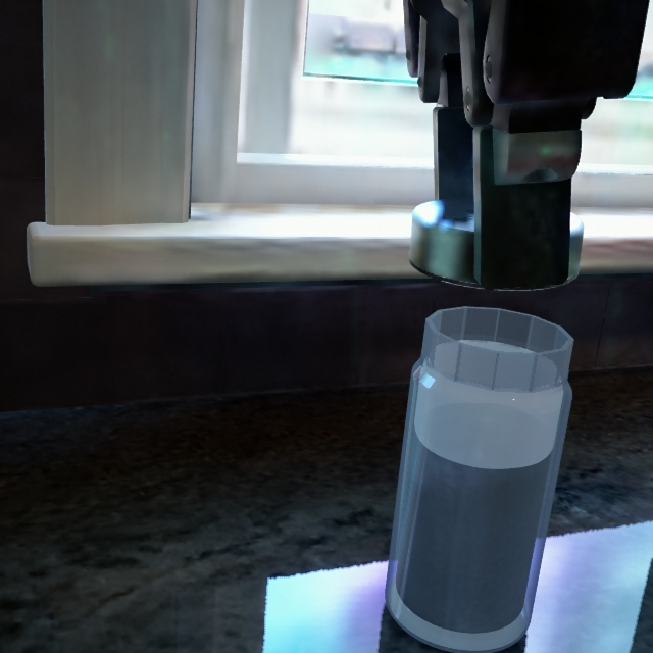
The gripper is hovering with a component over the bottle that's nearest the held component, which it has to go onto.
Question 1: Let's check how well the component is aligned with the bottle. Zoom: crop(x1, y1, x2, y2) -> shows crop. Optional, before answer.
crop(370, 190, 640, 460)
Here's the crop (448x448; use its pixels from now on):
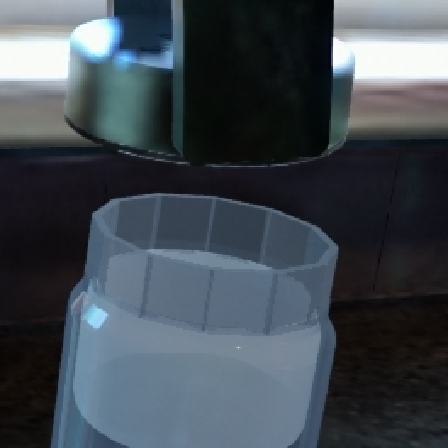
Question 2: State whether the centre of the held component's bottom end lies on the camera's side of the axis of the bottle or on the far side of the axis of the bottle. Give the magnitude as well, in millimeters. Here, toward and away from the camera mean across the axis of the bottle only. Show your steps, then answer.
Bottom at [203, 125], bottle at [214, 230]
Gap along the axis ≈ 15.1 mm
Pushed straight on, it lands at [189, 213]
Its miss has a component of 13.3 px away from the camera
Scale that way ≈ 1.82 px/mm
Offset = 13.3 / 1.82 = 7.3 mm
Answer: Far side, 7.3 mm
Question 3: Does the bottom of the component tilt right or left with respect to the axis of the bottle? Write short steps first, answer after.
Bottom at [203, 125]
10 mm back along its center line: [208, 64]
If it were straight, that would be at [211, 64]
The difference has a component of 2.9 px left
At about 6.41 px/mm, that's 2.9 / 6.41 = 0.5 mm
Its back end leans asin(0.5 / 10) = 3° that way, so its bottom points right
Answer: Right
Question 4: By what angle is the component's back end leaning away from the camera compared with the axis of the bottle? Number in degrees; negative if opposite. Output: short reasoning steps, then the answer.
If it were straight, the component would be seen about 77° from end-on
It's seen about 74° from end-on
Its back end leans 77 - 74 = 3° towards the camera, so its bottom points away from the camera
Answer: -3
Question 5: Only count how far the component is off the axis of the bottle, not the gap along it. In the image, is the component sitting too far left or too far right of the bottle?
Left
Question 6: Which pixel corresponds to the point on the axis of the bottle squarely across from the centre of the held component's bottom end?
[227, 139]
